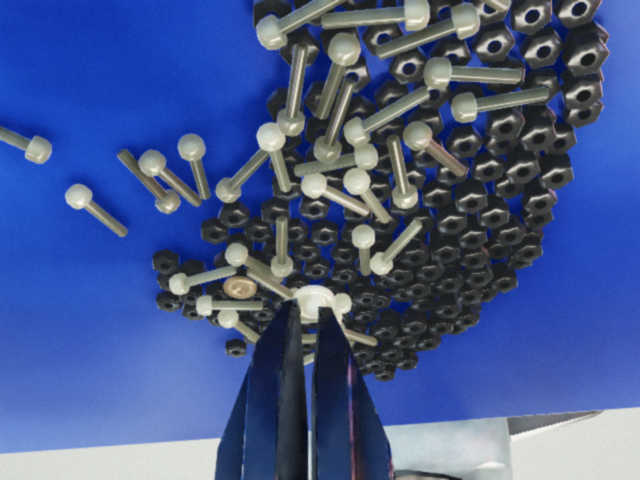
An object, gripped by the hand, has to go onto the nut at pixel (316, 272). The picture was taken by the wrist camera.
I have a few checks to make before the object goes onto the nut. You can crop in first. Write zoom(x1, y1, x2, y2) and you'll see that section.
zoom(240, 210, 380, 350)
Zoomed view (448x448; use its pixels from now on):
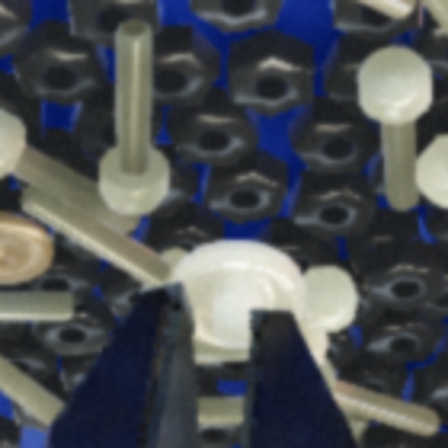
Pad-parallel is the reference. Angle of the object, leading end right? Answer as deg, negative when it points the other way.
1
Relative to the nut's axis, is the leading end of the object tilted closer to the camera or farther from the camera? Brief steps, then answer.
If it were straight, the object would be seen about 54° from end-on
It's seen about 46° from end-on
Its back end leans 54 - 46 = 8° closer to the camera, so its leading end points farther from the camera
So: farther
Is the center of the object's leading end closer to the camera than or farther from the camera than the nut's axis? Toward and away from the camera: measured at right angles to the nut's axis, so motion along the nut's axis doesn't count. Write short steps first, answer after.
Leading end at (237, 288), nut at (244, 199)
Gap along the axis ≈ 14.1 mm
Pushed straight on, it lands at (238, 162)
Its miss has a component of 37.4 px closer to the camera
Scale that way ≈ 6.96 px/mm
Offset = 37.4 / 6.96 = 5.4 mm
So: closer
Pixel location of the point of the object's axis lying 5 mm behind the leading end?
(235, 331)
